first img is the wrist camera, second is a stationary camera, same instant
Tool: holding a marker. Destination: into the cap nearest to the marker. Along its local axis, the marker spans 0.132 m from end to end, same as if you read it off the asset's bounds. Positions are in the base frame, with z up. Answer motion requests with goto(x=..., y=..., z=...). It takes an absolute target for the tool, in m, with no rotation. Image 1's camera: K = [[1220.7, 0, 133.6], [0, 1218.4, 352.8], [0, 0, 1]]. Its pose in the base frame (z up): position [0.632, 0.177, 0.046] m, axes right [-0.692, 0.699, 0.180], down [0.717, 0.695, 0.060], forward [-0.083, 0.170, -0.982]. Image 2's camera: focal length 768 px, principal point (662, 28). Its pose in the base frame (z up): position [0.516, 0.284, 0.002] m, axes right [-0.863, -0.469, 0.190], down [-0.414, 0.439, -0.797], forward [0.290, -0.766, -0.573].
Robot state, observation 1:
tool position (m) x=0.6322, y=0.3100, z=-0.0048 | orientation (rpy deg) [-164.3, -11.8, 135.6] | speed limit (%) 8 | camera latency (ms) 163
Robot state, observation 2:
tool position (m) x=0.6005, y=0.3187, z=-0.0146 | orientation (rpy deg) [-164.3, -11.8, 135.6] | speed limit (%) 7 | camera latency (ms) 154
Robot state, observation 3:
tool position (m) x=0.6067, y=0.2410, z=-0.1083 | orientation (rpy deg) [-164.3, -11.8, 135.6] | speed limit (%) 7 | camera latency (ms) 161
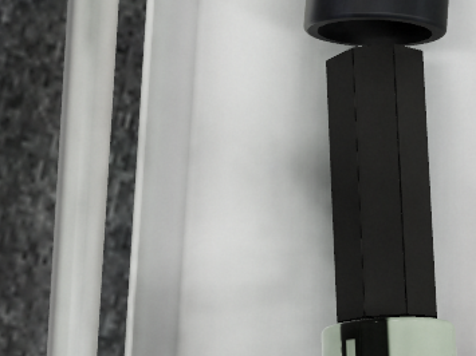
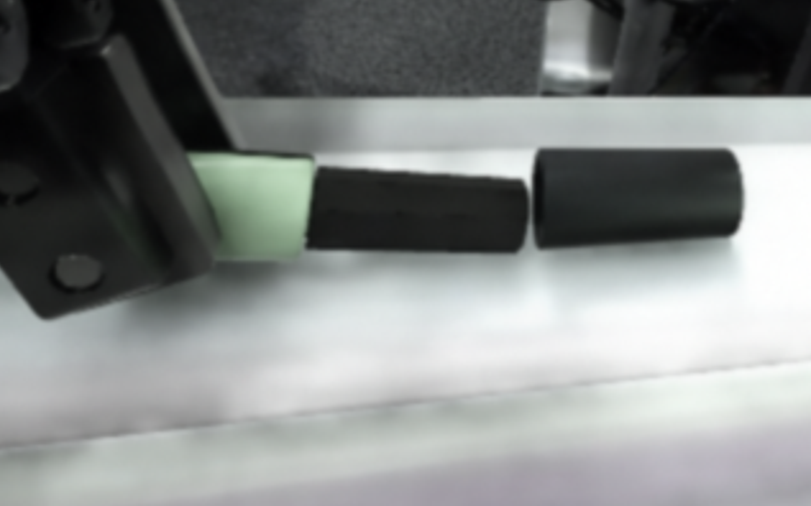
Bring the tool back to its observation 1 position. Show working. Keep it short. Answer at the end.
Now at x=0.6067, y=0.2410, z=-0.1083
Move by x=0.0255, y=0.0690, z=0.1035
x: 0.6067 + 0.0255 = 0.6322
y: 0.2410 + 0.0690 = 0.3100
z: -0.1083 + 0.1035 = -0.0048
Answer: goto(x=0.6322, y=0.3100, z=-0.0048)

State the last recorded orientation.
[-164.3, -11.8, 135.6]
